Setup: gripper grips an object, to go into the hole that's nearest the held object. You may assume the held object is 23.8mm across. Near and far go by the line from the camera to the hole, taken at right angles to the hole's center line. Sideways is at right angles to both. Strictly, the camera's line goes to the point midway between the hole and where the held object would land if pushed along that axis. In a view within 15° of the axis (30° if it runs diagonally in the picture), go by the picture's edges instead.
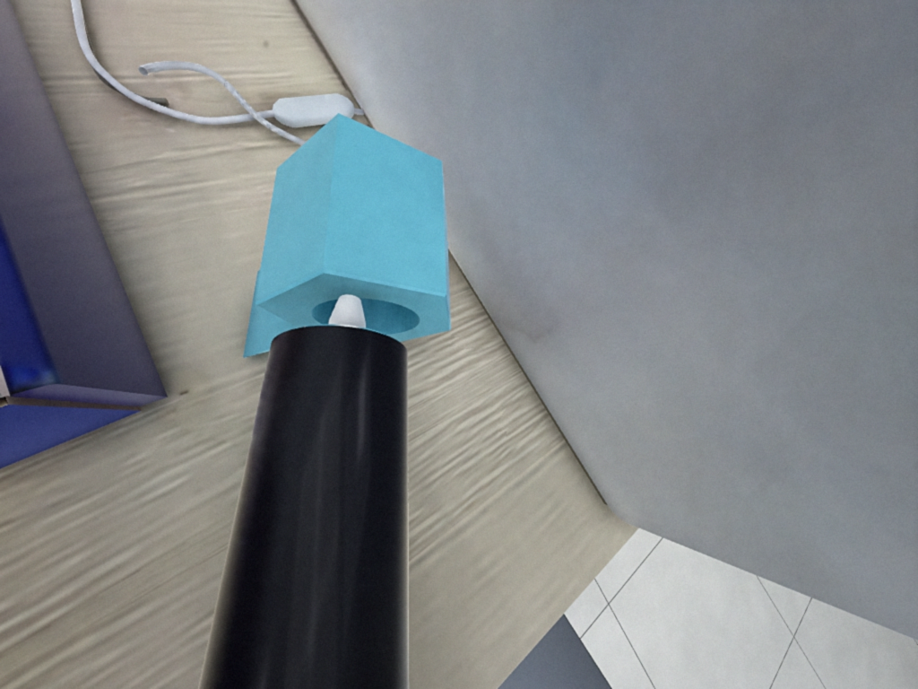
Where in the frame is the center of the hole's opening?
[368, 319]
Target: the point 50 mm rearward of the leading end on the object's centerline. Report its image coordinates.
[321, 610]
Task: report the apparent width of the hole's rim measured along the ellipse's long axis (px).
109 px
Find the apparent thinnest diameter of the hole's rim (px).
36 px
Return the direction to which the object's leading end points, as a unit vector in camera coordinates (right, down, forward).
[-0.08, -0.92, 0.39]
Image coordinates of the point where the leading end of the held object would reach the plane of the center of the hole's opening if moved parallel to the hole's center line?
[350, 286]
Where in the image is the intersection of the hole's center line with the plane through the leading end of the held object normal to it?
[368, 330]
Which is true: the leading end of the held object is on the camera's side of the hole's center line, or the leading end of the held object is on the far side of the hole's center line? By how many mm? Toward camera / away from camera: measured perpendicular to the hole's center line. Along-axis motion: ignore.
camera's side, 19.6 mm
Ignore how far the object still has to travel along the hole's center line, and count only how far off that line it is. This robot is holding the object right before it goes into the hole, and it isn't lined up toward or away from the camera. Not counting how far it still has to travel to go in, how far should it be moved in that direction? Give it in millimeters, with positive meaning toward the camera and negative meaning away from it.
-19.6 mm
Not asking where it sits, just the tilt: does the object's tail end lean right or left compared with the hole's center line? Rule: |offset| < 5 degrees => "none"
none
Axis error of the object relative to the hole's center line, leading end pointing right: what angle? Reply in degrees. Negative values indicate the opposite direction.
0.9
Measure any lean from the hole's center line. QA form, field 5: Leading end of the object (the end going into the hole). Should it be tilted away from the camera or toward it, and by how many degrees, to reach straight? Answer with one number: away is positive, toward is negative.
-8.1°
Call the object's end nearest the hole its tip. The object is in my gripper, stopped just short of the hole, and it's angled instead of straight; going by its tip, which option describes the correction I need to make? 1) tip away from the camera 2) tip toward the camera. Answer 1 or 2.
2
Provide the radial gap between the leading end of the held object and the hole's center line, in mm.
20.1 mm
